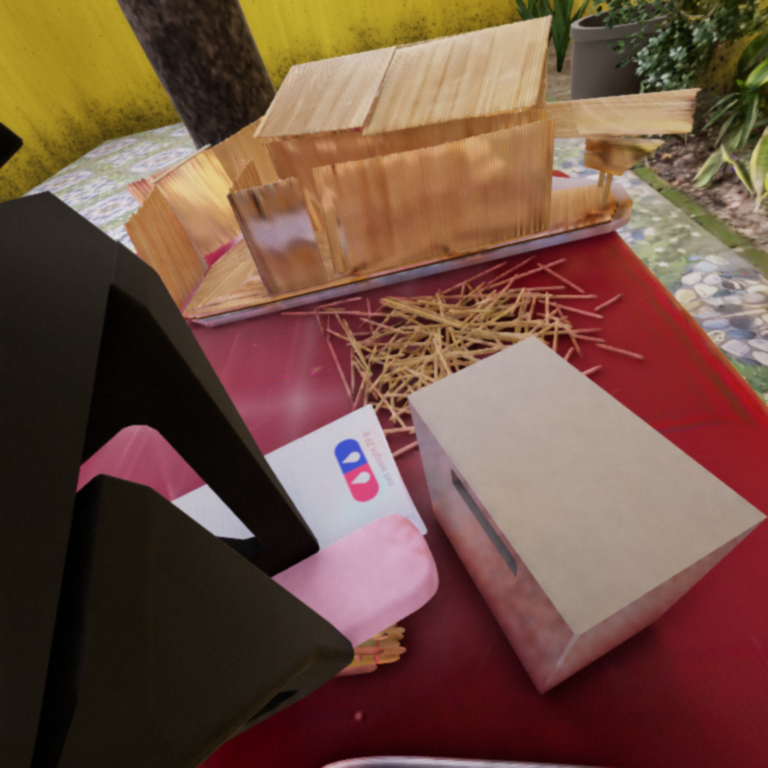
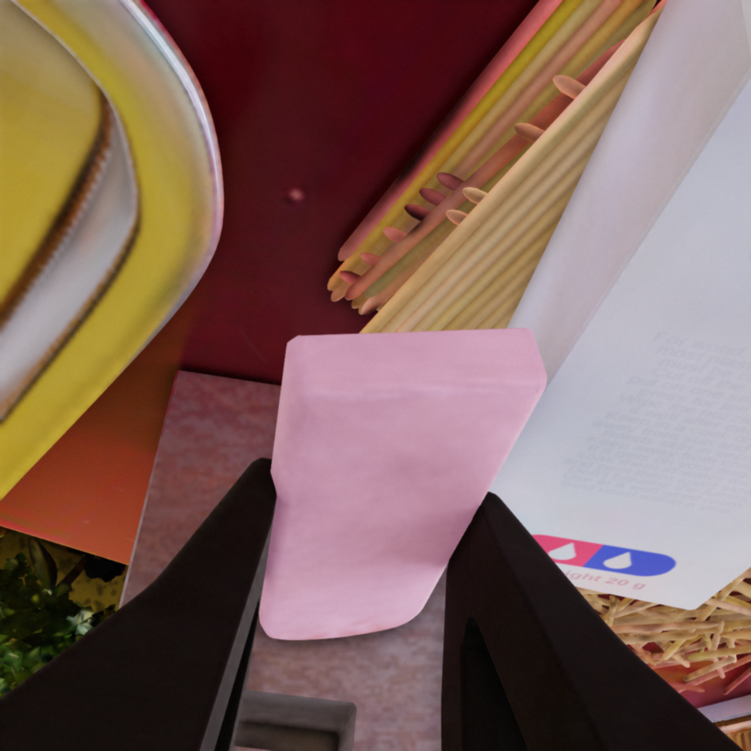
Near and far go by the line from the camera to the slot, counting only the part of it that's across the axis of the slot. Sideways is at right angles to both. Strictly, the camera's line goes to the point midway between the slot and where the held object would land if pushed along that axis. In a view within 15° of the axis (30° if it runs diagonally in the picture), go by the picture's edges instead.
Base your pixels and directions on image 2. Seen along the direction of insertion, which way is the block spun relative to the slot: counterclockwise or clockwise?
It's spun counterclockwise.
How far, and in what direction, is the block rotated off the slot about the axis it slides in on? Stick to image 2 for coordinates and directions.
14 degrees counterclockwise
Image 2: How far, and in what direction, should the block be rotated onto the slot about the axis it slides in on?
14 degrees clockwise
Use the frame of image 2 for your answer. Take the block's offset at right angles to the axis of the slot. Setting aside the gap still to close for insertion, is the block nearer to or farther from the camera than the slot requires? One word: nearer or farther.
farther
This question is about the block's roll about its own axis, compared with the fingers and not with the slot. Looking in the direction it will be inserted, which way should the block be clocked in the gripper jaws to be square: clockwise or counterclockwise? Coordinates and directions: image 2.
Clockwise
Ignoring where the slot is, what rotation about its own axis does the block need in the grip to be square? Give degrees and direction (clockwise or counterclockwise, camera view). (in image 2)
14° clockwise
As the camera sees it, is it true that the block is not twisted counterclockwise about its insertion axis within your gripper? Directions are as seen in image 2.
No
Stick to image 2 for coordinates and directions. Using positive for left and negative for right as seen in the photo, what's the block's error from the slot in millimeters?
-3 mm
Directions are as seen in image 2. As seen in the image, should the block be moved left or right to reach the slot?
Left
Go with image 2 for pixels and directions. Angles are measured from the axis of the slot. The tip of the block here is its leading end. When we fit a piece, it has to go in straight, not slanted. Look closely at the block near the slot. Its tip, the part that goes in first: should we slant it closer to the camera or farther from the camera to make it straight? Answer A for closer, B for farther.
B
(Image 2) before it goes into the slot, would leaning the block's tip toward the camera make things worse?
yes
